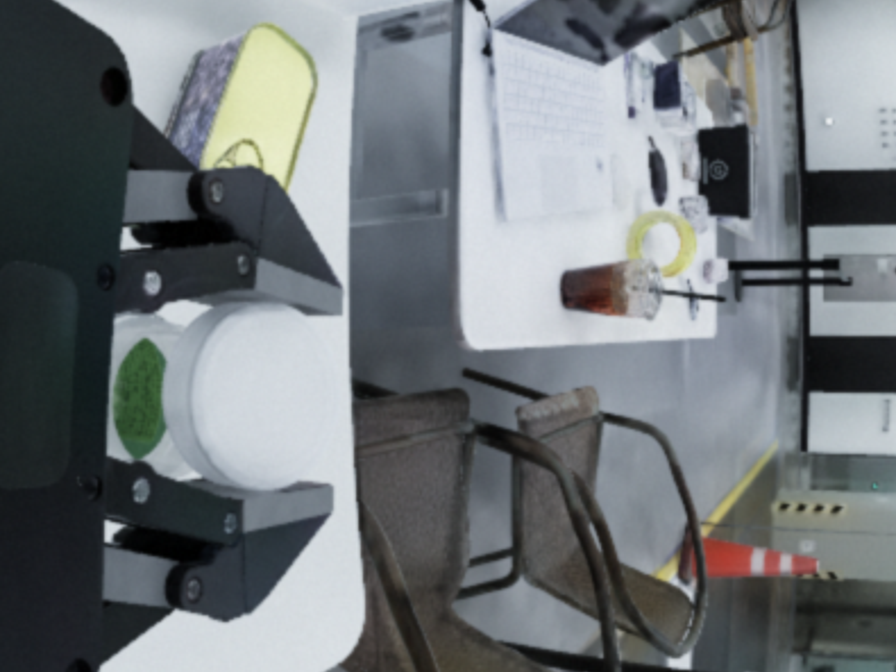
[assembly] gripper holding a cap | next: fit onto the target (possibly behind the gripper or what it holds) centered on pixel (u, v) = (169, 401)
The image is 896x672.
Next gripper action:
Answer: Tilt the cap's back end 8° farther from the camera, pivoting on its leading end. Shift the cap 3 mm down in the image and 7 mm closer to the camera. Then slide it straight on.
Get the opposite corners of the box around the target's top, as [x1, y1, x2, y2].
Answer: [105, 322, 227, 480]
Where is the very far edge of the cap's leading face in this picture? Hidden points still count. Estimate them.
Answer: x=311, y=400
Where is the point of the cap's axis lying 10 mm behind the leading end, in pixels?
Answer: x=267, y=396
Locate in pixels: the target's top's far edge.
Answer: x=227, y=406
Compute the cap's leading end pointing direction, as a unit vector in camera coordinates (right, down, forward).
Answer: [-0.87, 0.00, 0.49]
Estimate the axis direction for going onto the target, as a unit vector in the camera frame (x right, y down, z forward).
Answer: [-0.93, -0.01, 0.36]
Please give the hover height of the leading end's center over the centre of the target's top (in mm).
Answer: 18 mm
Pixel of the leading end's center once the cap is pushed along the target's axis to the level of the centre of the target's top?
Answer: x=192, y=391
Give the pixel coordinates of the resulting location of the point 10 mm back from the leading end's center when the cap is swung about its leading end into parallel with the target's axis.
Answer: x=272, y=396
